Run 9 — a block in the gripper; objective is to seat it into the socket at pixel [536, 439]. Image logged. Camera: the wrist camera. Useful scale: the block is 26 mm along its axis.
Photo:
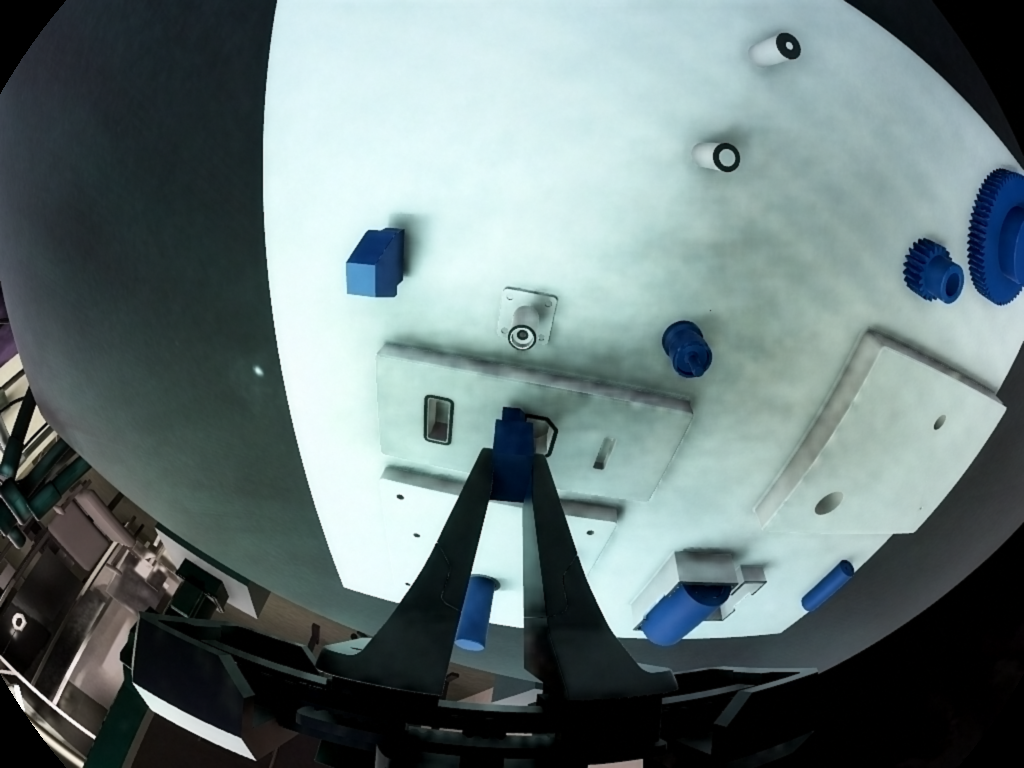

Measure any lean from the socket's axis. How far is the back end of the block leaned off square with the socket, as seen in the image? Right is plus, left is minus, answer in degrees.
5°
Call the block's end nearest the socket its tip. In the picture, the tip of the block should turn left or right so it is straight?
right
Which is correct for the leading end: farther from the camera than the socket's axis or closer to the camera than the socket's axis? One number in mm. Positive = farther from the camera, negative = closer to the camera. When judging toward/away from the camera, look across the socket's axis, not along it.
-7.0
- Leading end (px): (512, 426)
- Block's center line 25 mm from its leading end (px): (510, 476)
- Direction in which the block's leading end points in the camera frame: [0.02, -0.54, 0.84]
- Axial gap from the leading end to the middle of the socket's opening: 2.6 mm
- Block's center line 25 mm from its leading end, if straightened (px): (503, 477)
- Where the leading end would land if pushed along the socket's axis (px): (512, 422)
